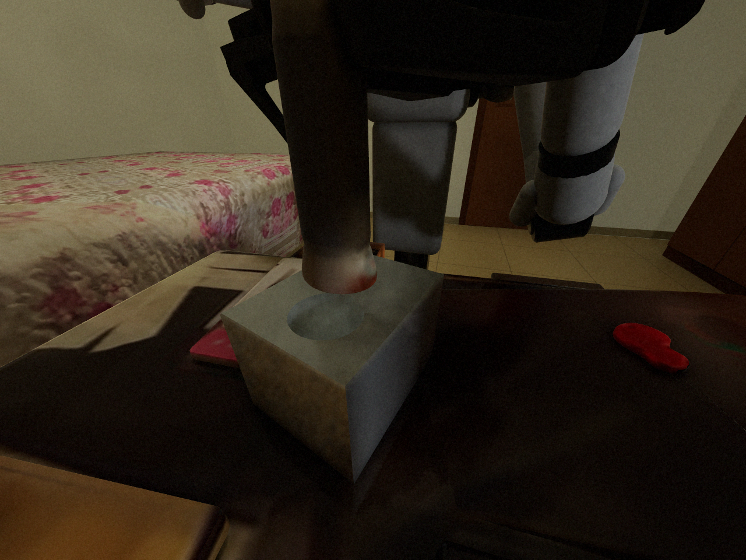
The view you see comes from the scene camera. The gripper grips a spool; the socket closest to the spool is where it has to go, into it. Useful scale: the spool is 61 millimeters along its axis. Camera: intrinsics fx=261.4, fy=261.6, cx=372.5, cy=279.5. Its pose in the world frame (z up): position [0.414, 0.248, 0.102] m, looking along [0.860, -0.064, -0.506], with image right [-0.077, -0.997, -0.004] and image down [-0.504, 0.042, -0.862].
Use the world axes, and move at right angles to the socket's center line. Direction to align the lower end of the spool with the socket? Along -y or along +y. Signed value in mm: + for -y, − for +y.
-5.6

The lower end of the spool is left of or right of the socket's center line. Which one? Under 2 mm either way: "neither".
right

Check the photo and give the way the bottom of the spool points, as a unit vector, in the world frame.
[0.00, 0.01, -1.00]

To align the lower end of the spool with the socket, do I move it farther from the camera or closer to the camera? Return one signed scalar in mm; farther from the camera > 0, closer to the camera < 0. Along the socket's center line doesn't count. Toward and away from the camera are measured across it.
1.8

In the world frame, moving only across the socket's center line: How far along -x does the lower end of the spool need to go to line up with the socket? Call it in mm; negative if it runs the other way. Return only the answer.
-1.2

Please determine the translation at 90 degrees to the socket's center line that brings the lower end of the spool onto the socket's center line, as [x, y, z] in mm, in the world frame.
[1.2, 5.6, 0.0]

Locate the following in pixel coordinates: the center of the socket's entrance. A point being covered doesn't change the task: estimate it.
(326, 313)

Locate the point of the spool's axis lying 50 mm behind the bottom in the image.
(325, 39)

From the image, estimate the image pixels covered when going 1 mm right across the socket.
3.3

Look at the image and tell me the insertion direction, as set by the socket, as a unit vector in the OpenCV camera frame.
[0.00, 0.86, 0.51]

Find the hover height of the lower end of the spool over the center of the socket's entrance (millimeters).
13.9 mm

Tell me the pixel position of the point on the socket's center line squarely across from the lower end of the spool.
(321, 274)

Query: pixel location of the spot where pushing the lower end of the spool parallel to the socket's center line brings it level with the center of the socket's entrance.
(344, 315)

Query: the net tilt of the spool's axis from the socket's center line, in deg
0°
